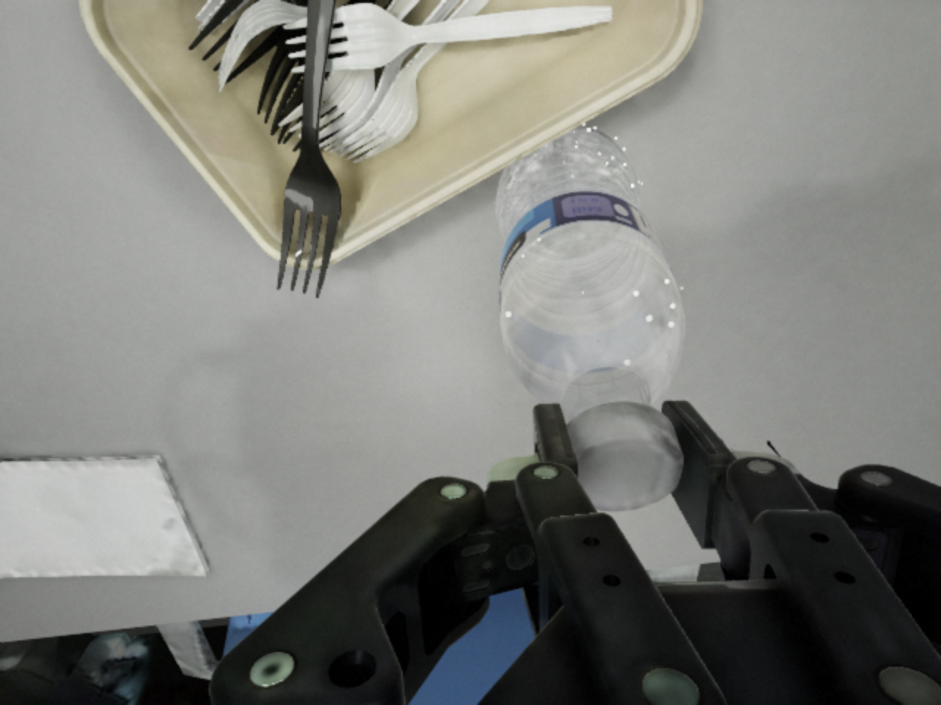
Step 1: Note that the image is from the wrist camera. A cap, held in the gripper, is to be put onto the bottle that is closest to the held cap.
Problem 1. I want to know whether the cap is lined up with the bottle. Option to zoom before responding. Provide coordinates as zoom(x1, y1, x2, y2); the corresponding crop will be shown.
zoom(540, 330, 720, 510)
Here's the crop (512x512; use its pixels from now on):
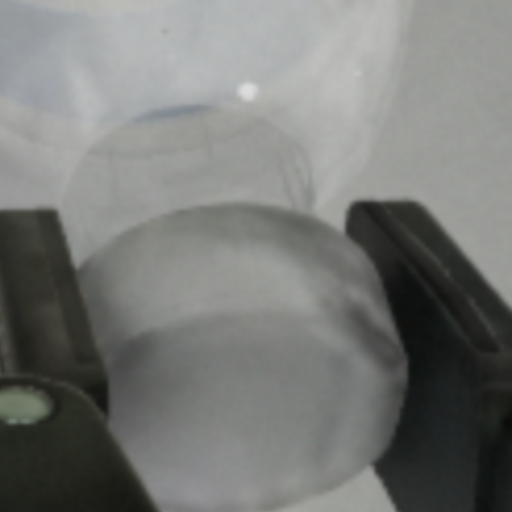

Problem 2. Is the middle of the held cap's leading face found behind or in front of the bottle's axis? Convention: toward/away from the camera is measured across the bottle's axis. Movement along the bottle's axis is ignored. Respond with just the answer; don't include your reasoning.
In front

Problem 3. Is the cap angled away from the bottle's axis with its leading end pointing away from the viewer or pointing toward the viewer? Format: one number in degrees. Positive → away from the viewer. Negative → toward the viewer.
-7

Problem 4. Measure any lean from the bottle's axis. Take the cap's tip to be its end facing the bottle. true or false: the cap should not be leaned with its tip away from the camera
false

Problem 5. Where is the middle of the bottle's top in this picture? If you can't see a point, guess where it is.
(201, 265)

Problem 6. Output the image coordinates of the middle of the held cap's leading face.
(213, 313)

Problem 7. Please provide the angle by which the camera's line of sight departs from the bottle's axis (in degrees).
41°

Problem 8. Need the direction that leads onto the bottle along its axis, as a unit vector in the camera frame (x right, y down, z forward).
[0.06, -0.55, 0.83]

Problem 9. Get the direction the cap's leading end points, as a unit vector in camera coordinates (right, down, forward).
[0.00, -0.65, 0.76]

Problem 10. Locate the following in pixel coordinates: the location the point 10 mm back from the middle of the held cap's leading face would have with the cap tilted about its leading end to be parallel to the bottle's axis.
(229, 392)

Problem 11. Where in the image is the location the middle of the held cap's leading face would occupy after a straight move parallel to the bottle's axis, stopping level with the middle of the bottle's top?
(200, 248)
